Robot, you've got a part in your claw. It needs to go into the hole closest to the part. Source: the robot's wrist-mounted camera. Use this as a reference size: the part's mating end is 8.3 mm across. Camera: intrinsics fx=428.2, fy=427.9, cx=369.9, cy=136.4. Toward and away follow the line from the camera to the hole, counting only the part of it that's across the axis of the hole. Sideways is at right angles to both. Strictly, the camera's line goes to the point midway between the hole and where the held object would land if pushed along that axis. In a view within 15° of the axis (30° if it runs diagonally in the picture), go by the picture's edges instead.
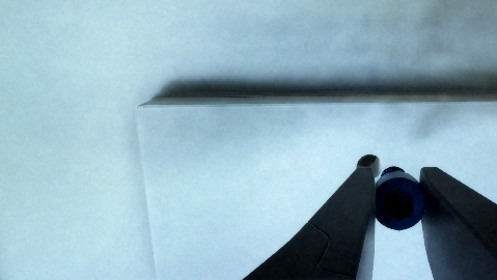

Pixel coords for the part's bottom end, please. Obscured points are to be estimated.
[393, 179]
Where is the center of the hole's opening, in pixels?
[369, 167]
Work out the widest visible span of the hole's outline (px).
26 px
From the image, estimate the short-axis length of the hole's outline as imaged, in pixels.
24 px
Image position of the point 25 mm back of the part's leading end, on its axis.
[398, 200]
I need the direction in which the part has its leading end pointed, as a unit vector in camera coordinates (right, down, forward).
[0.01, -0.11, 0.99]
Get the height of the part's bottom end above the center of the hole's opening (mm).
20.7 mm
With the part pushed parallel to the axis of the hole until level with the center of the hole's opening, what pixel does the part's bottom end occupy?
[383, 158]
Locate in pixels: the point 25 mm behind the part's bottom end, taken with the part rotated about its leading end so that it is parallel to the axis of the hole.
[411, 214]
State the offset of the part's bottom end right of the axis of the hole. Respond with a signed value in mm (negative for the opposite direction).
+5.4
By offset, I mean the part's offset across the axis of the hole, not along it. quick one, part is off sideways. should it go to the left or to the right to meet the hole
to the left
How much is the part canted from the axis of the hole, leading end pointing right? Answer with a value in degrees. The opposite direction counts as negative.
+4
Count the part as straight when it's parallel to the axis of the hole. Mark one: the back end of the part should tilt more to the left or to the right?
right
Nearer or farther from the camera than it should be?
nearer
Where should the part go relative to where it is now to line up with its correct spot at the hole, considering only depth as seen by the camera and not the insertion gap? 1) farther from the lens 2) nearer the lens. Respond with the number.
1
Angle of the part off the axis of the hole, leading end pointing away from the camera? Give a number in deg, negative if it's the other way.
+11
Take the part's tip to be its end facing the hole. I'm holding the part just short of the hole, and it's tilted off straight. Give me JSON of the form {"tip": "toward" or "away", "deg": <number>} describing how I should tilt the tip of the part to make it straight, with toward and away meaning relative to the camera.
{"tip": "toward", "deg": 11}
